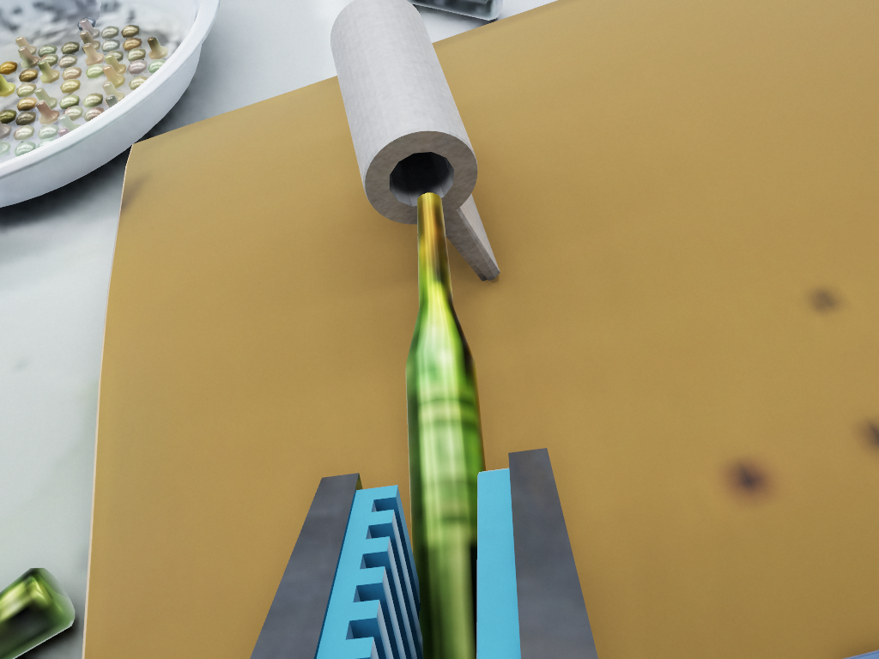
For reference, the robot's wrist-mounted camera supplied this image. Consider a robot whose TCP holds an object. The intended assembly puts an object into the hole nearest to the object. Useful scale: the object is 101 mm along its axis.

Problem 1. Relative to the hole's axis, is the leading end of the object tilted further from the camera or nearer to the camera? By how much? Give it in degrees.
nearer, 7°

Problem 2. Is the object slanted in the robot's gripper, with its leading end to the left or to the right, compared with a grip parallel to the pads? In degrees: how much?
0°

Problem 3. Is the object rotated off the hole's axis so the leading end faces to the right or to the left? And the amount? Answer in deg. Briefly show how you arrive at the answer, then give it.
Leading end at [429, 201]
50 mm back along its center line: [455, 587]
If it were straight, that would be at [535, 543]
The difference has a component of 92.7 px to the left
At about 10.69 px/mm, that's 92.7 / 10.69 = 8.7 mm
Its rear end leans asin(8.7 / 50) = 10° that way, so its leading end points to the right
So: right, 10°

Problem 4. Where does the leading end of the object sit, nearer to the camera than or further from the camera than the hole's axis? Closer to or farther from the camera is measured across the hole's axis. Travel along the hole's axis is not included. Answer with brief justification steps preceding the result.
Leading end at [429, 201], hole at [421, 179]
Gap along the axis ≈ 6.6 mm
Pushed straight in, it lands at [419, 170]
Its miss has a component of 9.5 px nearer to the camera
Scale that way ≈ 5.97 px/mm
Offset = 9.5 / 5.97 = 1.6 mm
So: nearer

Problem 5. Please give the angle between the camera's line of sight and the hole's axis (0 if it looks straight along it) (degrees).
38°

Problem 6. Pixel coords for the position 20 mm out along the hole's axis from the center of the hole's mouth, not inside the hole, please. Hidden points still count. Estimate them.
[453, 280]

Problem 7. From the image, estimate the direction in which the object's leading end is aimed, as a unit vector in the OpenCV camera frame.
[-0.06, -0.83, 0.56]

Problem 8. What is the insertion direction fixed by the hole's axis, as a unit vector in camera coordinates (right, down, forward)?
[-0.20, -0.72, 0.67]

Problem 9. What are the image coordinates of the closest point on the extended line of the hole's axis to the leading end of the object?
[431, 210]
